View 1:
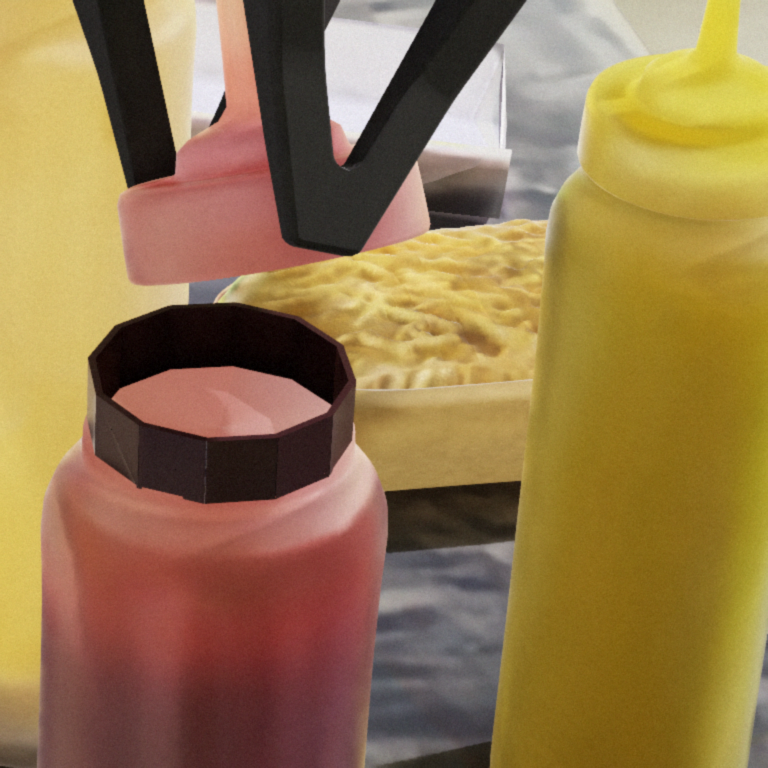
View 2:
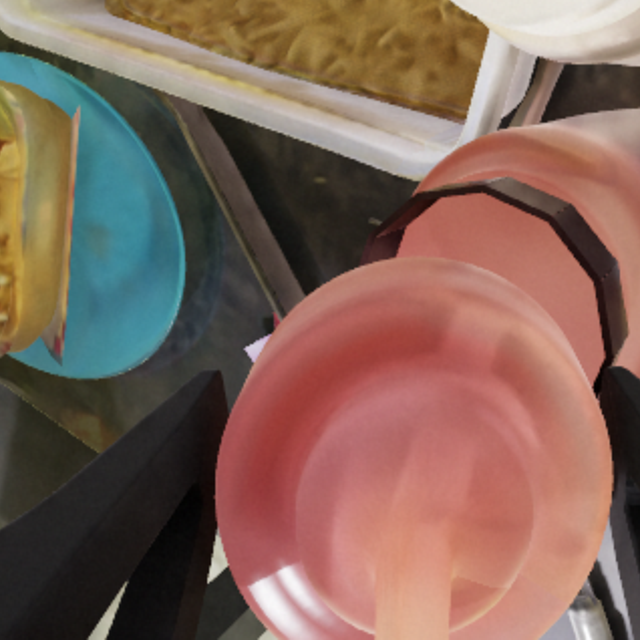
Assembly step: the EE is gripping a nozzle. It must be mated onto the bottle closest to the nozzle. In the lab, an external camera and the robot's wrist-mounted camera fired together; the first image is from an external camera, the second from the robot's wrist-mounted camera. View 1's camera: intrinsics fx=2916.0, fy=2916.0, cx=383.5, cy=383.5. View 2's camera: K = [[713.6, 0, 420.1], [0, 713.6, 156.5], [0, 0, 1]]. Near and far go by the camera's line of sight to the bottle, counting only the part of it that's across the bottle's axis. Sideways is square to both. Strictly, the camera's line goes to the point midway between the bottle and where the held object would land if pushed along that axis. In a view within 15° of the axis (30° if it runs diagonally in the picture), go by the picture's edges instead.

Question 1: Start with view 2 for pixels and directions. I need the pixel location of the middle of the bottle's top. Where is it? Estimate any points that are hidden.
(470, 323)
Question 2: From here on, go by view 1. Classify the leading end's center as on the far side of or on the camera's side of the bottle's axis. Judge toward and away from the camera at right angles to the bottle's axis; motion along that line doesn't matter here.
Far side
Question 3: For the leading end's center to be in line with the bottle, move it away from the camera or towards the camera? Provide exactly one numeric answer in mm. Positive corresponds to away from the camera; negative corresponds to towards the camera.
-5.4
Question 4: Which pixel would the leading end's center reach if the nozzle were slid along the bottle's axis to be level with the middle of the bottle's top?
(274, 356)
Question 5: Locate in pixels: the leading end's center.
(280, 257)
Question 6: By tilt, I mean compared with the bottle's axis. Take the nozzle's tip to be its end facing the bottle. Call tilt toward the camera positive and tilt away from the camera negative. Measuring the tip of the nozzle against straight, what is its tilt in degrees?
+22.9°
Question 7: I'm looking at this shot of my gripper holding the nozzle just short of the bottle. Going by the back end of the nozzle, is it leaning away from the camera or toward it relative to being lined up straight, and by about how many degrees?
Away from the camera, 22.9°
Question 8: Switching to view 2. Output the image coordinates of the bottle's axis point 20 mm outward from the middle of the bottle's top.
(421, 361)
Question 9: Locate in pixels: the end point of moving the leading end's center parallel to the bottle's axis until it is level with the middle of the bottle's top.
(467, 383)
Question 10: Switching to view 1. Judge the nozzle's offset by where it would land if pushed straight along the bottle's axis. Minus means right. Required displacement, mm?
10.0 mm
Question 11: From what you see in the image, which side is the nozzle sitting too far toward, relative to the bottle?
The right
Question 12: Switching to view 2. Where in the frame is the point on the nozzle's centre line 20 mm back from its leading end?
(413, 514)
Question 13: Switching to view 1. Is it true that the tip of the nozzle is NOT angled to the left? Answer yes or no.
yes
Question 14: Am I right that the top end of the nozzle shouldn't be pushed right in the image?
No
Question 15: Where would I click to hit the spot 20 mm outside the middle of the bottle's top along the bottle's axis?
(225, 275)
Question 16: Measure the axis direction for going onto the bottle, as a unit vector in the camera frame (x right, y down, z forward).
[-0.07, 0.85, 0.52]
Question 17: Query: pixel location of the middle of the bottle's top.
(220, 368)
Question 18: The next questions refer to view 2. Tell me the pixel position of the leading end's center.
(414, 436)
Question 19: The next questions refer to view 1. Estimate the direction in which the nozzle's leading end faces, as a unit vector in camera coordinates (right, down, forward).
[0.16, 0.97, 0.16]
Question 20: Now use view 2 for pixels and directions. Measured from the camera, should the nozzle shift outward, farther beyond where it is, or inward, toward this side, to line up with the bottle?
Inward
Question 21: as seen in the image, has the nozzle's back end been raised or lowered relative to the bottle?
it's been lowered.
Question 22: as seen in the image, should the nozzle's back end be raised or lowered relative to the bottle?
it should be raised.
